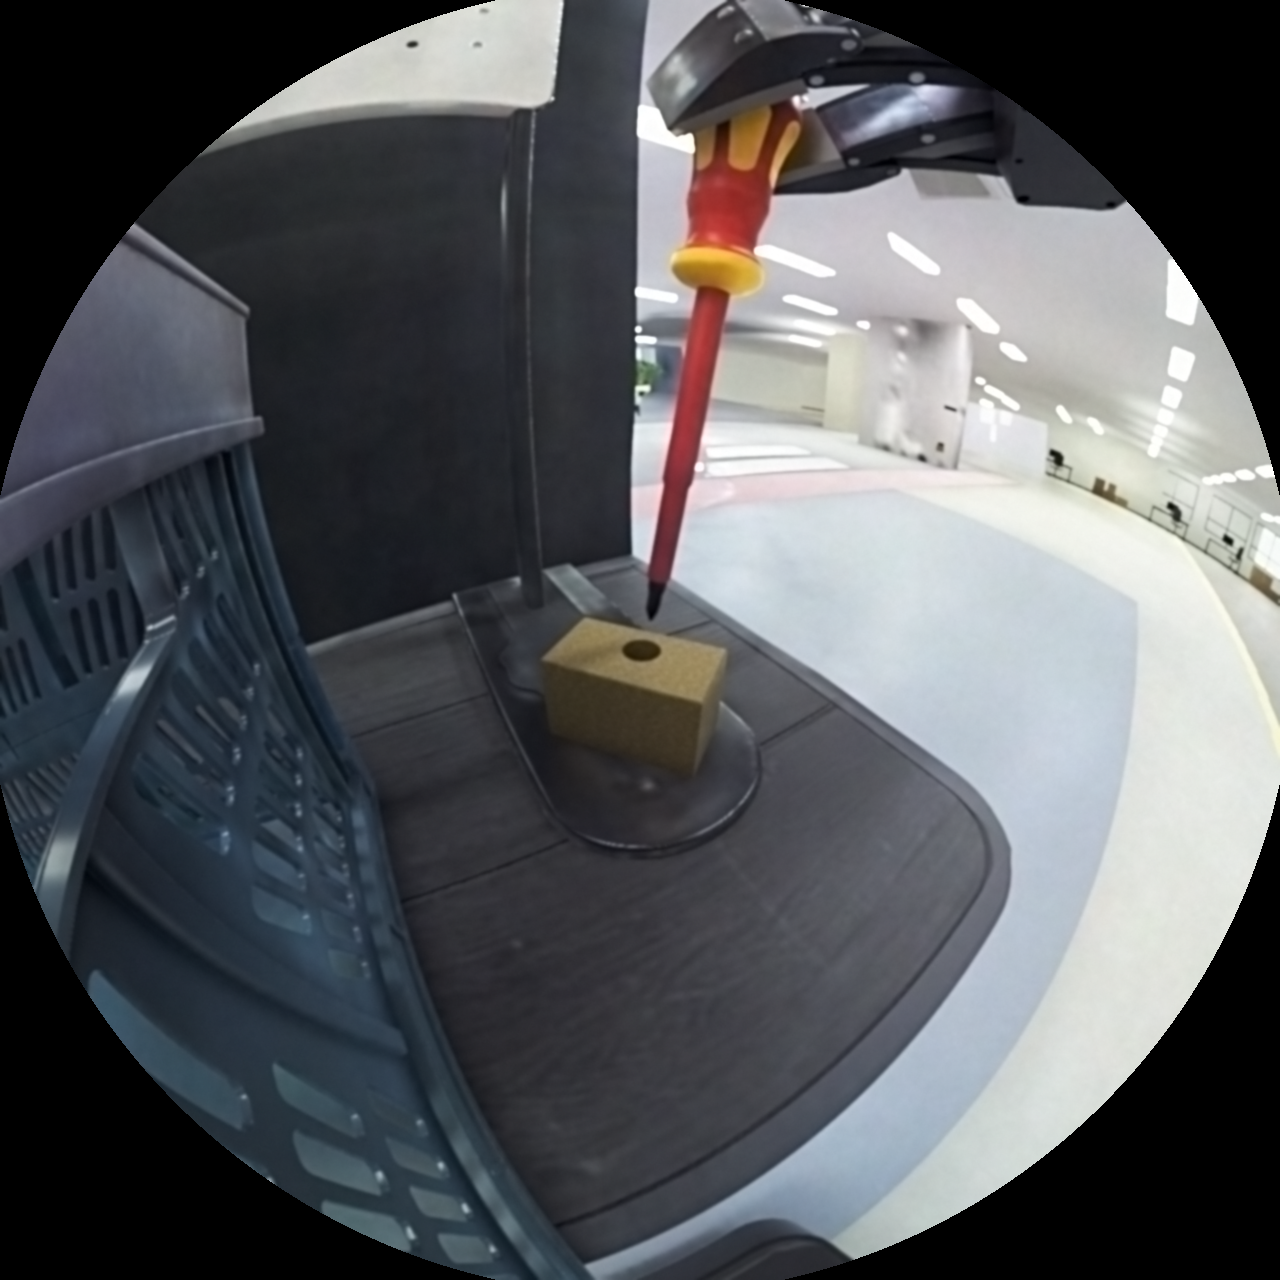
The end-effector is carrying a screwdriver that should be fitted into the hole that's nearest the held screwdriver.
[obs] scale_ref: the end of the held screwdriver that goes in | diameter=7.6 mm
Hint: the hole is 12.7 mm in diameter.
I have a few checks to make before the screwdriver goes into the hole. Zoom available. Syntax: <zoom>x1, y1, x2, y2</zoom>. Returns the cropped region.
<zoom>540, 520, 720, 700</zoom>
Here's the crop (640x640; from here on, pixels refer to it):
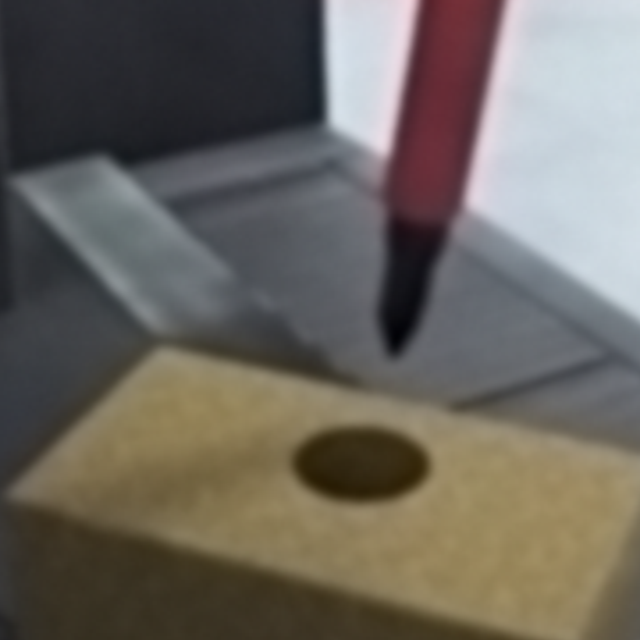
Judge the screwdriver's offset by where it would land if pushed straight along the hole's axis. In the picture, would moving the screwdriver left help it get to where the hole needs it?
Yes
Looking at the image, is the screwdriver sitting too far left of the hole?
No
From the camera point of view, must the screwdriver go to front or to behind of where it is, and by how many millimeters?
To front, 8 mm
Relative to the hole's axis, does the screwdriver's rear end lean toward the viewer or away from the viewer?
away
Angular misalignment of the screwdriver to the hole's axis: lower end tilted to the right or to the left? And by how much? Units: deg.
9° left
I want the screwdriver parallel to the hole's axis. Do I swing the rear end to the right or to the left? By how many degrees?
9° left
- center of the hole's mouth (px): [361, 463]
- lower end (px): [393, 356]
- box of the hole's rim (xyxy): [291, 425, 430, 503]
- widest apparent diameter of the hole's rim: 139 px
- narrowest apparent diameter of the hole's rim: 77 px
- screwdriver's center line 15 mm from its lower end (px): [423, 208]
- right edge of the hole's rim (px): [432, 464]
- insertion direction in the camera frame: [-0.01, 0.84, 0.54]
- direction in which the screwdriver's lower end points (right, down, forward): [-0.16, 0.85, 0.51]
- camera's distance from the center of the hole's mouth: 14.5 cm
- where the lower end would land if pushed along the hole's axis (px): [392, 414]
